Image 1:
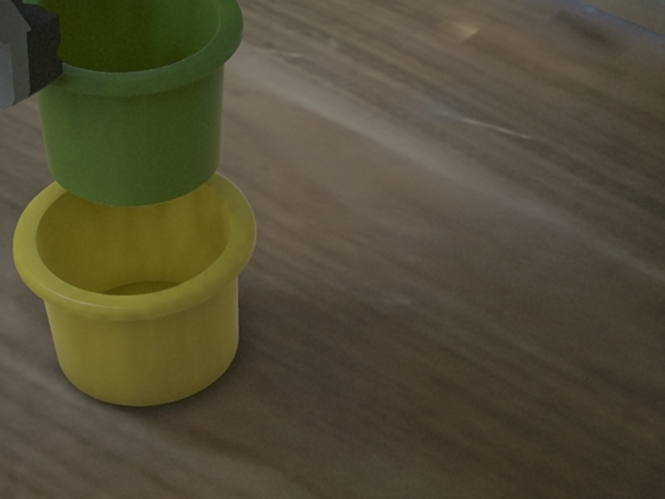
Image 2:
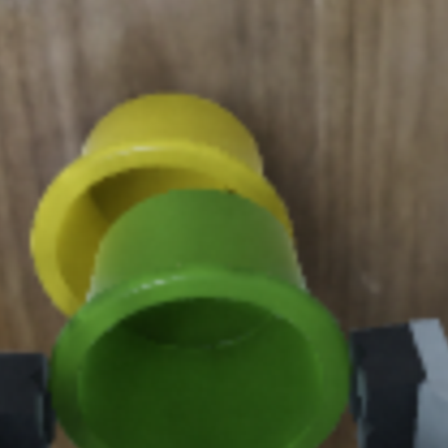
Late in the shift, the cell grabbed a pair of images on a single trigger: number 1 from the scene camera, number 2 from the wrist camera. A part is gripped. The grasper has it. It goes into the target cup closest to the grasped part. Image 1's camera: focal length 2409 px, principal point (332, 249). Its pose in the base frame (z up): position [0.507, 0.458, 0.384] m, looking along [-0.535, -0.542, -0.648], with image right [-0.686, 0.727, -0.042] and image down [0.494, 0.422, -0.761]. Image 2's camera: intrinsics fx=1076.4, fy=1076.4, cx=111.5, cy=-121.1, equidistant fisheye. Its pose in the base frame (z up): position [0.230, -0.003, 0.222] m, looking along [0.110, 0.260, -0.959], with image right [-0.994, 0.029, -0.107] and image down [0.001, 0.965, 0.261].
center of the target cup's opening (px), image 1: (133, 228)
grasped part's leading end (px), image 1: (134, 156)
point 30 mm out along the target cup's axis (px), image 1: (120, 123)
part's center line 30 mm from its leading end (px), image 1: (127, 44)
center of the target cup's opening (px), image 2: (161, 257)
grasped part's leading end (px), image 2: (196, 271)
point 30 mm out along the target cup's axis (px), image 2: (150, 348)
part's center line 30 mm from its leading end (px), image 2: (199, 370)
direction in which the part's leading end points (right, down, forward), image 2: [0.05, -0.25, 0.97]
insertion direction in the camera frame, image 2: [0.11, -0.26, 0.96]
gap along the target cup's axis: 13.0 mm
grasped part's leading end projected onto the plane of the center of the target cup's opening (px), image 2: (198, 234)
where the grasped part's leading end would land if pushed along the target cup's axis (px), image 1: (140, 201)

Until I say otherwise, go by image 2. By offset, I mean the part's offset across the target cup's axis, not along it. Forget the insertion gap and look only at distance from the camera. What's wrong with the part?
Too close to the camera.

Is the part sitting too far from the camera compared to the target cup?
No

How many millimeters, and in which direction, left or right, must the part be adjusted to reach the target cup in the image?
7.2 mm, left

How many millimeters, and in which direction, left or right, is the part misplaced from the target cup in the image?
7.2 mm, right

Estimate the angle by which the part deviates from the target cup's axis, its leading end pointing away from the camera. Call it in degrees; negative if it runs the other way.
+1

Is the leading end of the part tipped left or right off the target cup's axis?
left

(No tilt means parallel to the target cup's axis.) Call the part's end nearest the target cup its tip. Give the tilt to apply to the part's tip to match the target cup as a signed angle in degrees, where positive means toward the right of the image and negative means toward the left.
+3°

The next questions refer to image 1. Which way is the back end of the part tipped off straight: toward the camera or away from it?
The back end is tipped away from the camera.

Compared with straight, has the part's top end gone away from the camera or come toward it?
Away
